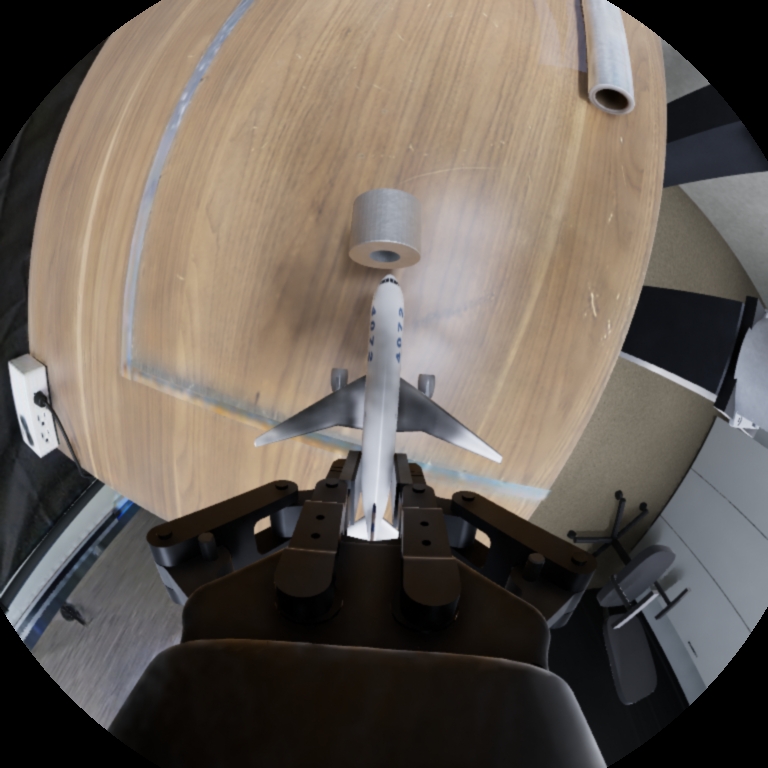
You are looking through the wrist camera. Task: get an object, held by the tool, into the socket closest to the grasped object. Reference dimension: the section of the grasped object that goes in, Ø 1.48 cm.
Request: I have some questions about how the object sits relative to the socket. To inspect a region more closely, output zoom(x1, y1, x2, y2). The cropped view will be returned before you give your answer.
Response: zoom(310, 220, 490, 400)
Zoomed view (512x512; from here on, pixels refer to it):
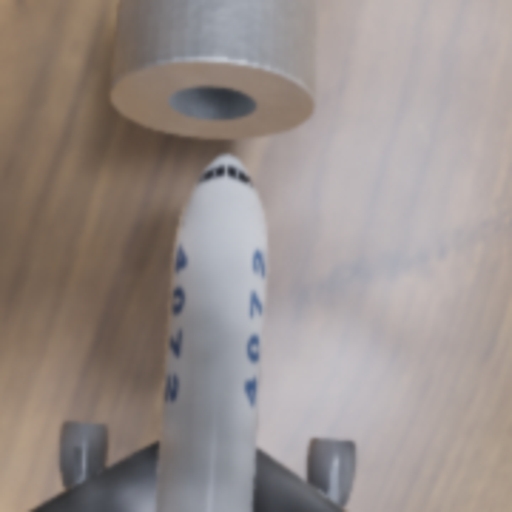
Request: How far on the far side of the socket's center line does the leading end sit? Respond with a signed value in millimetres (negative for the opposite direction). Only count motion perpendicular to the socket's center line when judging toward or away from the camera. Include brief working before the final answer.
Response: Leading end at (227, 154), socket at (212, 104)
Gap along the axis ≈ 10.0 mm
Pushed straight in, it lands at (230, 103)
Its miss has a component of 1.5 px towards the camera
Scale that way ≈ 2.09 px/mm
Offset = 1.5 / 2.09 = 0.7 mm
Answer: -0.7
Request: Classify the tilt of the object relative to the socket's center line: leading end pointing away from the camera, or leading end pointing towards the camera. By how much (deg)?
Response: 0°
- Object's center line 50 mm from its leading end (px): (208, 433)
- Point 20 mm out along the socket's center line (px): (206, 207)
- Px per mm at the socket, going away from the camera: 2.1
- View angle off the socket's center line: 67°
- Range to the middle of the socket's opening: 16.2 cm
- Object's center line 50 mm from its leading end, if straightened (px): (211, 433)
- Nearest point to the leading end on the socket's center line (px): (209, 154)
